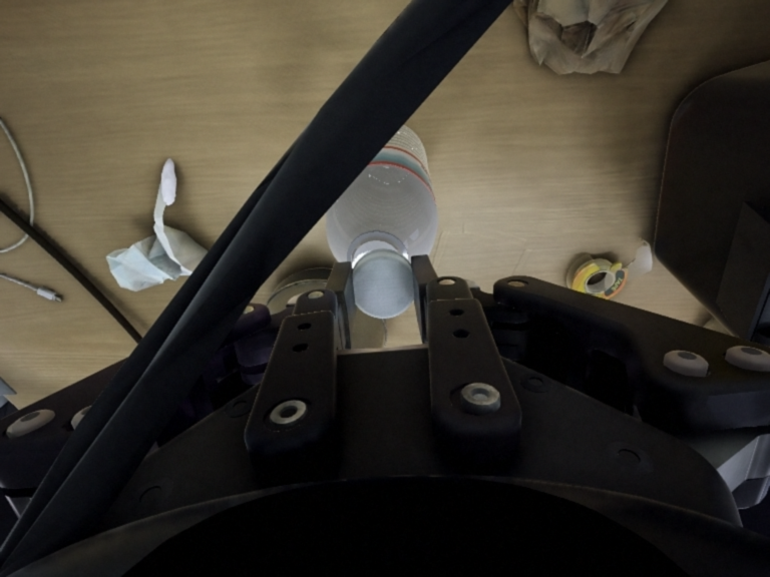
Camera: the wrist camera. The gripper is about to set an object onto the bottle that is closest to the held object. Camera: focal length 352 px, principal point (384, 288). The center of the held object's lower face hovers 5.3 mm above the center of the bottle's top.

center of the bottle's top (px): (375, 272)
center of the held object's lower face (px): (383, 280)
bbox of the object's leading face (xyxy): [350, 248, 415, 309]
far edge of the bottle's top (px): (373, 292)
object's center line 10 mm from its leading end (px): (383, 287)
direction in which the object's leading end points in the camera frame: [-0.02, -0.34, 0.94]
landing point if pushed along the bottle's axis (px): (383, 273)
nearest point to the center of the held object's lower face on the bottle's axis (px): (375, 278)
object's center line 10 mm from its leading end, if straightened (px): (381, 293)
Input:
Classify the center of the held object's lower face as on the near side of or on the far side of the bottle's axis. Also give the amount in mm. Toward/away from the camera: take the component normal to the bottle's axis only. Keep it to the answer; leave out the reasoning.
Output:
far side, 0.4 mm
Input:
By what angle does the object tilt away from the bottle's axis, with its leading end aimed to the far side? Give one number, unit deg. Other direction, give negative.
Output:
15
